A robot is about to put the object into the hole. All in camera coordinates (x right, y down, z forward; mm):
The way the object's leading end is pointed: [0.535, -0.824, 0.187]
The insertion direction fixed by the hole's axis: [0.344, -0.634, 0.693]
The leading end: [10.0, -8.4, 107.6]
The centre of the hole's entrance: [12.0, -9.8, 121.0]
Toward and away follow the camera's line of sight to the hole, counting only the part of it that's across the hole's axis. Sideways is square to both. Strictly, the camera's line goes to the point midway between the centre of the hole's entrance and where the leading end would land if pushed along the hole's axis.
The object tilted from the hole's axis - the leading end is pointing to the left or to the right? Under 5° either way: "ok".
right

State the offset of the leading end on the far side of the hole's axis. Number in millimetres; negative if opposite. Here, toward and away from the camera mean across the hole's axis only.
-8

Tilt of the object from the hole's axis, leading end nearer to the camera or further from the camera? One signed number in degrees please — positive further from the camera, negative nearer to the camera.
-33
